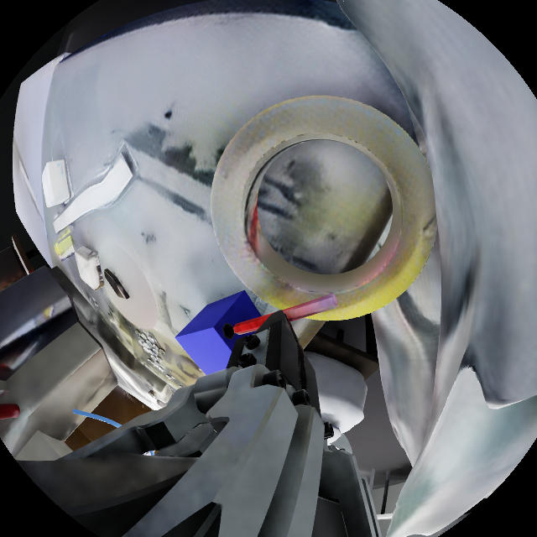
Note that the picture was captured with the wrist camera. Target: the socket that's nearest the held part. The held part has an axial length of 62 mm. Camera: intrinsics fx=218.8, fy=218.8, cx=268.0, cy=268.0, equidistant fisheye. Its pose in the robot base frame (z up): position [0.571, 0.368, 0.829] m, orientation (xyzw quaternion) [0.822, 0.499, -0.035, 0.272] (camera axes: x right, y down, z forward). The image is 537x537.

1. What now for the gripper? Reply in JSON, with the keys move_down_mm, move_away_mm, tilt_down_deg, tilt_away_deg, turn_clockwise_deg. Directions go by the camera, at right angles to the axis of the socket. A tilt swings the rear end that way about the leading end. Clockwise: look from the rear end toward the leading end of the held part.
{"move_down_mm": -0.2, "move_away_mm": -2.4, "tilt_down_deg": 0, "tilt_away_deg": 0, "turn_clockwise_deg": 0}
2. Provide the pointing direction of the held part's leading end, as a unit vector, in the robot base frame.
[0.00, -1.00, 0.00]
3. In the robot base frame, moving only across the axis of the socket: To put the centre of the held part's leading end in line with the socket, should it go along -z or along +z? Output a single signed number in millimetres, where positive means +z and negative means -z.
2.0
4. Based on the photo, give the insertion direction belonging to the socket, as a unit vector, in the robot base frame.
[0.00, -1.00, 0.00]
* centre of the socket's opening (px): [228, 331]
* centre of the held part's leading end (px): [236, 329]
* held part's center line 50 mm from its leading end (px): [311, 307]
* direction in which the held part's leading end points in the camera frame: [-0.80, 0.35, 0.48]
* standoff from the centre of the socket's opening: 4.5 mm
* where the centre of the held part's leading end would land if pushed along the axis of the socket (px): [231, 330]
